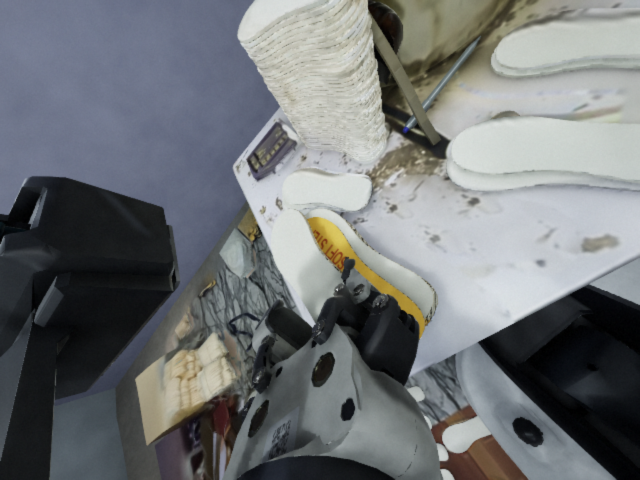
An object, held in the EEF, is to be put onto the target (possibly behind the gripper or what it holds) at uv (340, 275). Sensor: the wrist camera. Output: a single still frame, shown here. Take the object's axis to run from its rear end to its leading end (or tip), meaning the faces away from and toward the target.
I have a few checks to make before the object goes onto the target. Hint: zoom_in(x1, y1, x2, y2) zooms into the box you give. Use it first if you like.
zoom_in(230, 140, 510, 420)
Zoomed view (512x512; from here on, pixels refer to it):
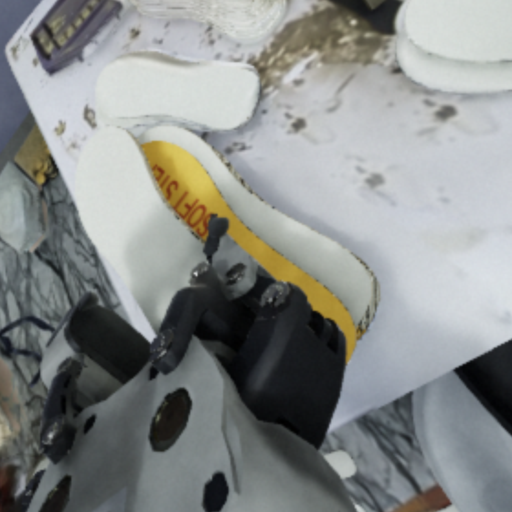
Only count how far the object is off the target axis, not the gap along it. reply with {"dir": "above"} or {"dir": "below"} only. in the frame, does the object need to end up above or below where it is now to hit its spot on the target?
{"dir": "below"}
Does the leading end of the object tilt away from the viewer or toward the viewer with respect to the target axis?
Toward
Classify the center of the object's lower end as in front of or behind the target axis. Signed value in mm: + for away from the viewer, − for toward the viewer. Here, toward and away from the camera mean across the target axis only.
30.5
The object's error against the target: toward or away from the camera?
Away
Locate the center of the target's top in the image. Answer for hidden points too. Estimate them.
(202, 247)
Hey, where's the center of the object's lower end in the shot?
(137, 229)
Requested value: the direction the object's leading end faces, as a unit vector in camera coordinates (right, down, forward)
[0.72, 0.21, 0.66]
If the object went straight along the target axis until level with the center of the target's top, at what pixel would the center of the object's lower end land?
(163, 234)
